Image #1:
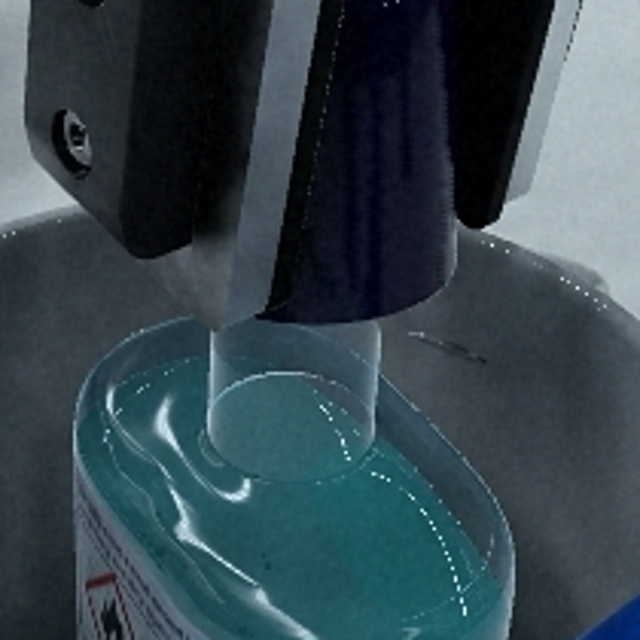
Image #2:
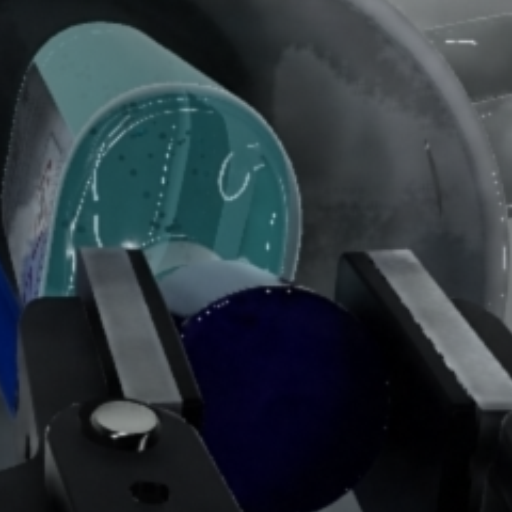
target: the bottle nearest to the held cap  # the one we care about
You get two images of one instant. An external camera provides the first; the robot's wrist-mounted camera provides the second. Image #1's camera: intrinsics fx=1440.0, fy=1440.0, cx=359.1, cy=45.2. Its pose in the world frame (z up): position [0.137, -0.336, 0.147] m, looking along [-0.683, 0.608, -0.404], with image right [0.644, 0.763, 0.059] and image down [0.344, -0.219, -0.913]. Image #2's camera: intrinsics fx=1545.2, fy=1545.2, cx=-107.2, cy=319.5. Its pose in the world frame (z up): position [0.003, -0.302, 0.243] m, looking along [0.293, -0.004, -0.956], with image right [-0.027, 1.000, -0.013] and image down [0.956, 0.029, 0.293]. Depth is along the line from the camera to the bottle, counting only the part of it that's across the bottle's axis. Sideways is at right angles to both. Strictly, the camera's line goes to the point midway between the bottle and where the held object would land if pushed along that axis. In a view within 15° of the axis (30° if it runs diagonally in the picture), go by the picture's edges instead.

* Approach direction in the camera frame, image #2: [0.01, -0.29, 0.96]
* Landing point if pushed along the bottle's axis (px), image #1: (317,425)
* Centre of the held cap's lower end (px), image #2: (215,359)
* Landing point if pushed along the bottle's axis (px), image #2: (189,315)
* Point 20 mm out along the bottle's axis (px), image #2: (207,355)
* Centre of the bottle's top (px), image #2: (178,304)
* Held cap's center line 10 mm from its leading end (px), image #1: (322,157)

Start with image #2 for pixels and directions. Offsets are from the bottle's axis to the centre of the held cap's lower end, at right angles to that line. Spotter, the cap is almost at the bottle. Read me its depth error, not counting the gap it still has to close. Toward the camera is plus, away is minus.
-2.0 mm

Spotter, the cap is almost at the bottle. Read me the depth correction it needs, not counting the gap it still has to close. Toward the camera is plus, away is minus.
+2.0 mm
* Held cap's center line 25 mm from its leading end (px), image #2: (269,403)
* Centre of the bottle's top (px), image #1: (295,423)
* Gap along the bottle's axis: 0.0171 m
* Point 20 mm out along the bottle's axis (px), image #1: (305,235)
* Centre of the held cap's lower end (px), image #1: (327,265)

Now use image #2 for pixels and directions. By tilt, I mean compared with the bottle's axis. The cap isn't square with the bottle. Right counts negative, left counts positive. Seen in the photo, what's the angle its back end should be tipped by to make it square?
5°

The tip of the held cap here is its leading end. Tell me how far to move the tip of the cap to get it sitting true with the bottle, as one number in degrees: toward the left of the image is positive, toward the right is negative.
-5°

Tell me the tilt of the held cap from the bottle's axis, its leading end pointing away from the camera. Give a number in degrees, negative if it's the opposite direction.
7

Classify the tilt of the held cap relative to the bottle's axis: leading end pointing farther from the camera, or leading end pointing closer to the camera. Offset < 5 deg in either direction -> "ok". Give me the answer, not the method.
Farther

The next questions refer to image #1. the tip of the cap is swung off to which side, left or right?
right

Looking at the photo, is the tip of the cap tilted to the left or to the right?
To the right.
